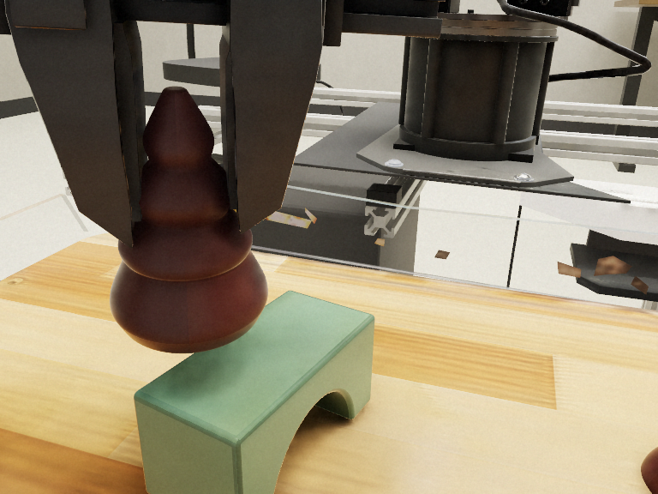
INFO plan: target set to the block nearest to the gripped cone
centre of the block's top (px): (268, 348)
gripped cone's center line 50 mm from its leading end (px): (175, 96)
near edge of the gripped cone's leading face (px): (190, 358)
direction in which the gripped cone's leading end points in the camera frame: [-0.05, 0.87, 0.49]
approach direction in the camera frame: [-0.02, 0.92, 0.38]
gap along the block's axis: 13 mm
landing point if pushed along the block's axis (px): (196, 361)

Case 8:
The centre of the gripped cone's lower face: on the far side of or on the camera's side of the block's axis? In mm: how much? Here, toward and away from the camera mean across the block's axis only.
camera's side, 3 mm

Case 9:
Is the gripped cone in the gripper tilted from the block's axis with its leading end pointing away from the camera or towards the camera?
away

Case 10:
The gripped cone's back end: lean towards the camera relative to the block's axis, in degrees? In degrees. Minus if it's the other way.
+7
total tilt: 7°
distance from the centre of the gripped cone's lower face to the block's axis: 18 mm
